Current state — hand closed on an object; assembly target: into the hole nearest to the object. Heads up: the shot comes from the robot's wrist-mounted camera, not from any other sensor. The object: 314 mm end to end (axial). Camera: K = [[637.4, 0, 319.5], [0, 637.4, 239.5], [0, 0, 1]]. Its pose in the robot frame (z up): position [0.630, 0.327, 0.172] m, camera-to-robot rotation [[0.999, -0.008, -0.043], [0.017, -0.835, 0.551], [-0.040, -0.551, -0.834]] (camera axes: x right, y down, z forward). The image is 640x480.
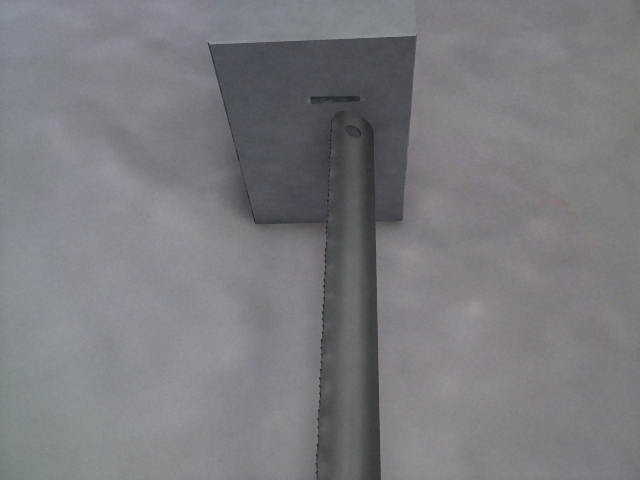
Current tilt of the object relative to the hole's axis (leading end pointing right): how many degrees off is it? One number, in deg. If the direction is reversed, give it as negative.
1

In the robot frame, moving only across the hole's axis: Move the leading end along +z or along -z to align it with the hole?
+z

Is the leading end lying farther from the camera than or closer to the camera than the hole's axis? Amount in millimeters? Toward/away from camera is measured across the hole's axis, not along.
Farther, 1.8 mm

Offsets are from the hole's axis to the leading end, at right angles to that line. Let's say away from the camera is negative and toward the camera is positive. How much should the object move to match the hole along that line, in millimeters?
+1.8 mm

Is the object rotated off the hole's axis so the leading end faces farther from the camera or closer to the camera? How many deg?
Farther, 6 degrees

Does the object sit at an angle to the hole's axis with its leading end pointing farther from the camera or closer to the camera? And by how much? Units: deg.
Farther, 6 degrees

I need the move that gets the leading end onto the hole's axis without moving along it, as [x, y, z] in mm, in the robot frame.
[-4.0, 0.0, 1.8]

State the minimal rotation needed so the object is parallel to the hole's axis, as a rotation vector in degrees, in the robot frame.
[6, 0, 1]
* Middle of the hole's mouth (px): (335, 100)
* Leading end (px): (352, 113)
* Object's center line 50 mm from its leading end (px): (351, 290)
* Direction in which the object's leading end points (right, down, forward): [0.04, -0.77, 0.63]
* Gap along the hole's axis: 2.5 mm
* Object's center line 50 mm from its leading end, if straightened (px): (355, 305)
